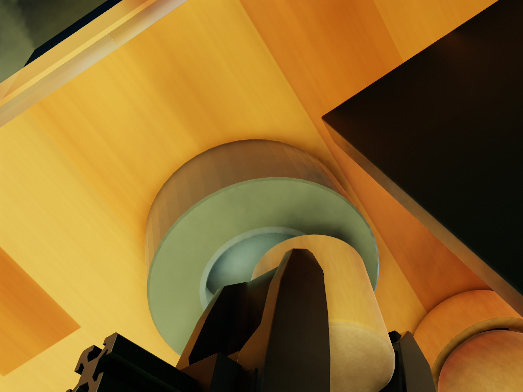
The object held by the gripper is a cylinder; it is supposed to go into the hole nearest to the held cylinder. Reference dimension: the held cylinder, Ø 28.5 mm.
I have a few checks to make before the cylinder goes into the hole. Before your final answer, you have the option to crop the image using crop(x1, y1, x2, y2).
crop(170, 82, 480, 392)
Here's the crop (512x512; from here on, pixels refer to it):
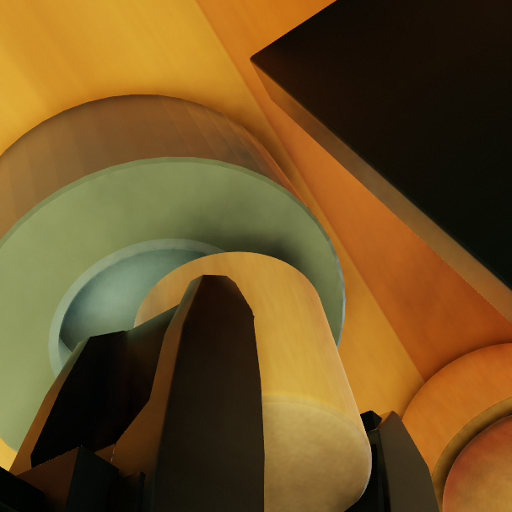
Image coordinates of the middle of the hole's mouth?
(160, 337)
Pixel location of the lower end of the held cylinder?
(228, 329)
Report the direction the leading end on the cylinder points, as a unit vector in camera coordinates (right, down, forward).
[-0.08, -0.53, 0.84]
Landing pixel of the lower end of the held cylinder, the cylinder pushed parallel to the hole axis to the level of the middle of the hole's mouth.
(216, 303)
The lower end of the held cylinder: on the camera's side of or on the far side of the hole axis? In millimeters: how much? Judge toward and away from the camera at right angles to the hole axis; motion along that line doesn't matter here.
2.0 mm to the camera's side
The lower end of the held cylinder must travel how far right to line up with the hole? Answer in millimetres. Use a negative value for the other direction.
-10.1
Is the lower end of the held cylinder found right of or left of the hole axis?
right
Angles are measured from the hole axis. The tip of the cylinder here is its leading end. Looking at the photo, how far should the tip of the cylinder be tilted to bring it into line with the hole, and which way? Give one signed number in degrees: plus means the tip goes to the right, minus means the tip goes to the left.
-8°
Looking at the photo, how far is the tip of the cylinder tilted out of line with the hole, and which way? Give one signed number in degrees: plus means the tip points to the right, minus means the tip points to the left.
8°
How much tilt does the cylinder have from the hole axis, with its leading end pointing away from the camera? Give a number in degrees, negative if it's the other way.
-4
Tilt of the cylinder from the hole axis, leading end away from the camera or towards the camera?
towards
